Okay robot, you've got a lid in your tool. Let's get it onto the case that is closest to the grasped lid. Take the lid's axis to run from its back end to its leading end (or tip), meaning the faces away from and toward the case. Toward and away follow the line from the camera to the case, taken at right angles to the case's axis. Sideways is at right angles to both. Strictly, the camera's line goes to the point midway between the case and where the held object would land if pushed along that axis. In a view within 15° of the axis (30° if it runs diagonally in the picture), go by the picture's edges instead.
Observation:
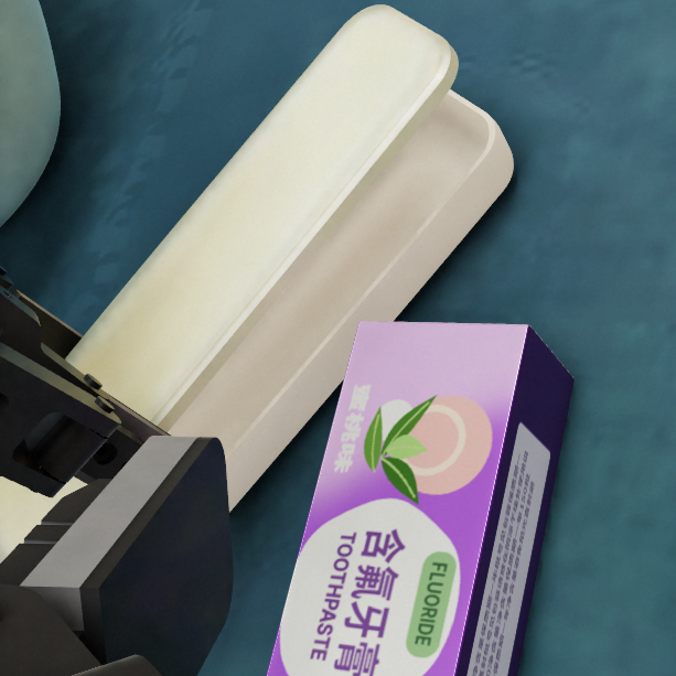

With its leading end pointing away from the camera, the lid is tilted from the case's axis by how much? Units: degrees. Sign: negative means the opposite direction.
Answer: -8

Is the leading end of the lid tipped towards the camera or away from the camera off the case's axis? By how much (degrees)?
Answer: 8 deg towards

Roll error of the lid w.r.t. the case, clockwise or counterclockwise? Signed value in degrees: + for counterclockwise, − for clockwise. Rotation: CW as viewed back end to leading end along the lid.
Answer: -2
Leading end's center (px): (211, 288)
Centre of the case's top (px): (259, 326)
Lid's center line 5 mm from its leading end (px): (200, 280)
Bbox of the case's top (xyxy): [23, 76, 493, 601]
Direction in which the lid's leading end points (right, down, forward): [0.47, 0.43, 0.77]
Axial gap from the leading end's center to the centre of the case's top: 26.5 mm
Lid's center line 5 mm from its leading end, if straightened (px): (202, 280)
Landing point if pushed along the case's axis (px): (259, 326)
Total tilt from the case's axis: 9 deg
